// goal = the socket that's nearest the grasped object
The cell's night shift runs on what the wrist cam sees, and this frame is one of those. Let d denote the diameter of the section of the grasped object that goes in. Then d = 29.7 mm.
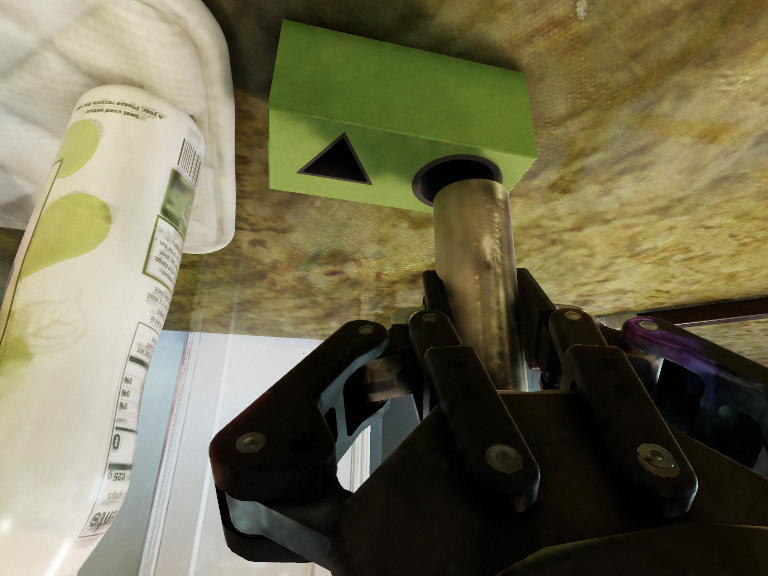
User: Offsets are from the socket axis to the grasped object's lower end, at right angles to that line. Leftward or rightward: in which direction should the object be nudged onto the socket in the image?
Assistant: Leftward
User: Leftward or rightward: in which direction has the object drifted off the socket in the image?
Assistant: Rightward
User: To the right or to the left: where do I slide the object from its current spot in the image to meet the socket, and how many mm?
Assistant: To the left, 5.2 mm
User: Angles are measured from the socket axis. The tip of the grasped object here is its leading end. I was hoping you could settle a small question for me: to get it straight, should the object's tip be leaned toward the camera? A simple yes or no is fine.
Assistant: No
